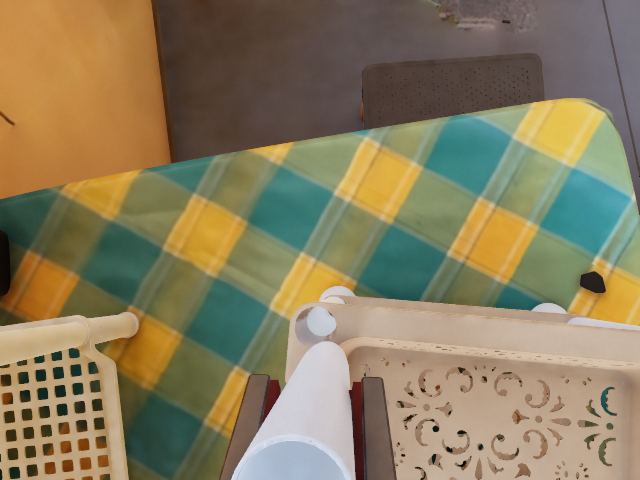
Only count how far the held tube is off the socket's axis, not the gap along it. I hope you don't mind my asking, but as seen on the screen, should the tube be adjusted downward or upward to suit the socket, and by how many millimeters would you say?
Upward, 12 mm
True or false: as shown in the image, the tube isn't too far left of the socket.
True
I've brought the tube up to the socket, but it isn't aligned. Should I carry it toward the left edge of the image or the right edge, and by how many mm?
The left edge, 4 mm
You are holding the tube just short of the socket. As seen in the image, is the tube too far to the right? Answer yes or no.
Yes
